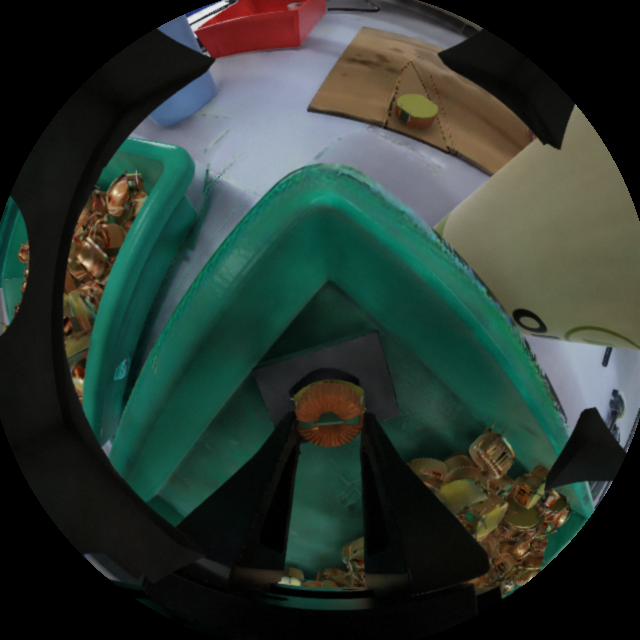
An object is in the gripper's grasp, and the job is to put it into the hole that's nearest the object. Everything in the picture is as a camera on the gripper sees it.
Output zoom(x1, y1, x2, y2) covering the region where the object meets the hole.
zoom(260, 280, 410, 430)
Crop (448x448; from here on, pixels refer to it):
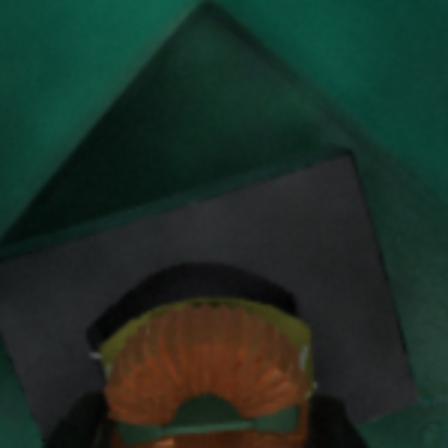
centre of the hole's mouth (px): (202, 352)
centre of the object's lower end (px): (207, 374)
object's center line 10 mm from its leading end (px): (204, 409)
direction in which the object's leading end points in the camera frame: [0.07, -0.18, 0.98]
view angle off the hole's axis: 21 deg
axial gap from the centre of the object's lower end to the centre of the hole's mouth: 4 mm
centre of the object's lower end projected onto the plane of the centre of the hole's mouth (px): (207, 364)
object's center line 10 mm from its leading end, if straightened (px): (206, 400)
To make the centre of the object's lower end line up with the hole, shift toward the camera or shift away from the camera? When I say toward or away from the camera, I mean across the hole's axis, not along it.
toward
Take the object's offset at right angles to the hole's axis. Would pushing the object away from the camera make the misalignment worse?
Yes
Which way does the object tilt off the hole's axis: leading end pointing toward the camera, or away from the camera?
toward
